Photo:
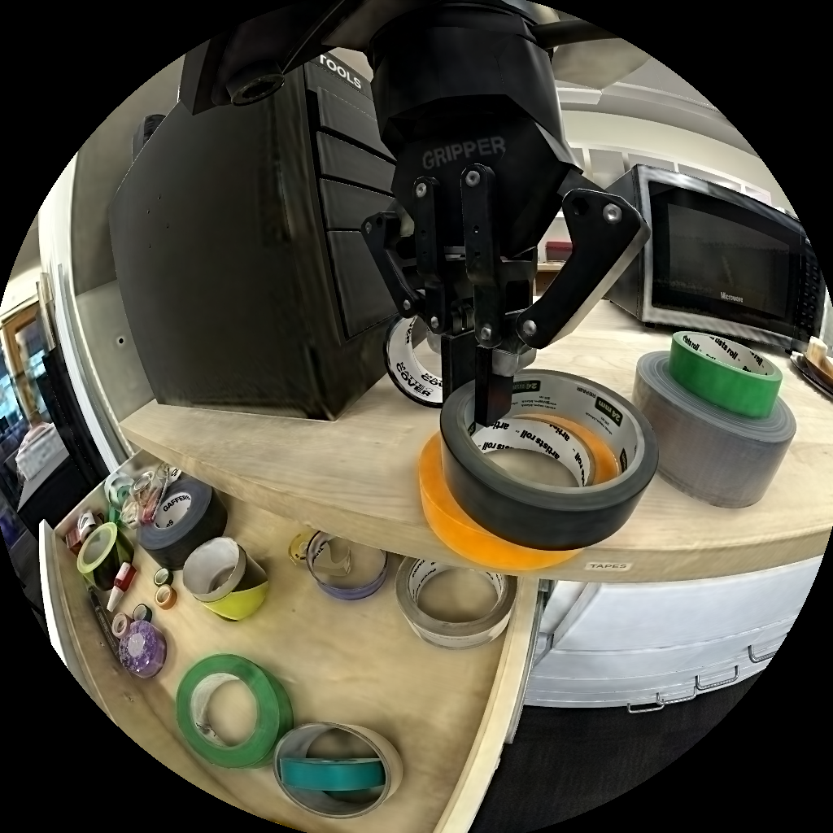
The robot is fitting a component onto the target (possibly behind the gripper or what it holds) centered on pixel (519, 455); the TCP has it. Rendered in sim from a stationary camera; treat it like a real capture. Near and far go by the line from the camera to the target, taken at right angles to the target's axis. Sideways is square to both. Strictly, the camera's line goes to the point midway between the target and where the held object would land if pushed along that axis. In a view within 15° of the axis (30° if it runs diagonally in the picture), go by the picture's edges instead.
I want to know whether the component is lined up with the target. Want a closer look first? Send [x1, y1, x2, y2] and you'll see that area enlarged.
[360, 250, 830, 720]
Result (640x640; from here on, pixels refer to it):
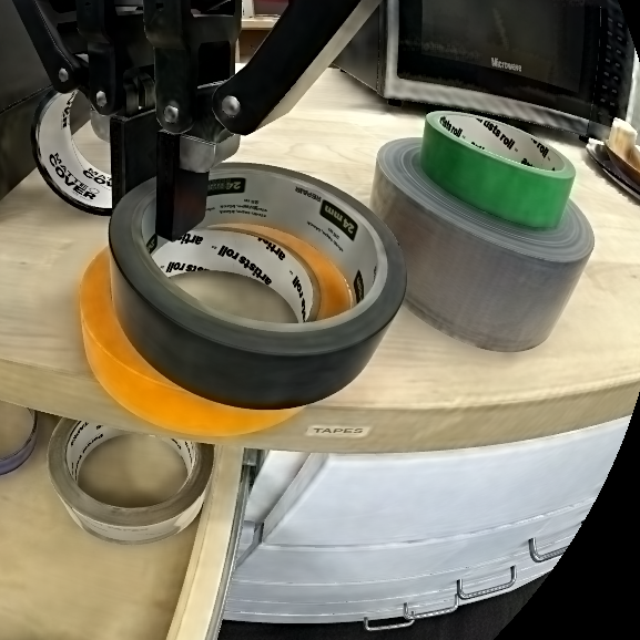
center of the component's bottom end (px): (250, 288)
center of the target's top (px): (217, 280)
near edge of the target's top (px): (194, 393)
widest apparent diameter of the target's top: 274 px
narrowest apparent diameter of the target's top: 180 px
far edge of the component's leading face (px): (253, 213)
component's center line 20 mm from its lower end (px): (261, 239)
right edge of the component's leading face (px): (378, 305)
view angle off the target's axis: 52.1°
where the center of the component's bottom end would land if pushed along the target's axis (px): (247, 308)

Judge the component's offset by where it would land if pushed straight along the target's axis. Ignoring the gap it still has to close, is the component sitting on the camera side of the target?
Yes

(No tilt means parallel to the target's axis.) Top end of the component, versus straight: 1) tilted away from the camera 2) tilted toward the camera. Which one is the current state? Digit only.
2

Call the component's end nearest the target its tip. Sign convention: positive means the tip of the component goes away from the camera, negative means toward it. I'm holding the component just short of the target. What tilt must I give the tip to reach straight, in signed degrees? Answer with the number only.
-3.0

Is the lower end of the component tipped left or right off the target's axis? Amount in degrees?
left, 3.7°

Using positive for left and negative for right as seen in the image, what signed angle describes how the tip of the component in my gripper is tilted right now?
3.7°
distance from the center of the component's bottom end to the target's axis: 19.0 mm
